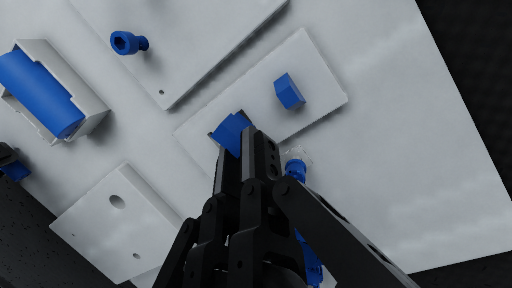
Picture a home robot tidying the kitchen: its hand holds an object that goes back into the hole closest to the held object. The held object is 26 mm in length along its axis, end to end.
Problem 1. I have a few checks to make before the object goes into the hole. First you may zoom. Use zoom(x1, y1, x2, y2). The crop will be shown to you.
zoom(180, 80, 280, 180)
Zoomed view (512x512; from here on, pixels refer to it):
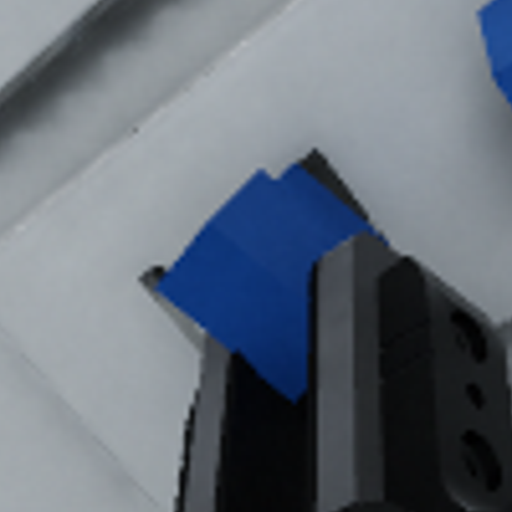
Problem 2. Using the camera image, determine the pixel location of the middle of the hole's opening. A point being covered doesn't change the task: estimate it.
[331, 222]
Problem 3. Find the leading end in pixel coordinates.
[325, 222]
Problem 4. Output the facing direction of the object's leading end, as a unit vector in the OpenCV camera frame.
[0.28, -0.49, 0.83]
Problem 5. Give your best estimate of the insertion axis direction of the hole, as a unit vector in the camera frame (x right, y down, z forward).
[0.21, -0.41, 0.89]
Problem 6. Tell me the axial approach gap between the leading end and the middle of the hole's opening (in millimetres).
0.9 mm
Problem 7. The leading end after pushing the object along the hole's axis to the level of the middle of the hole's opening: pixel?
[327, 219]
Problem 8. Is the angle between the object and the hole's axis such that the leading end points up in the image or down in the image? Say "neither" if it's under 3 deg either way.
up
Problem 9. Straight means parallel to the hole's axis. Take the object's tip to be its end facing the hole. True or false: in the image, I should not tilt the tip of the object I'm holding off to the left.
False
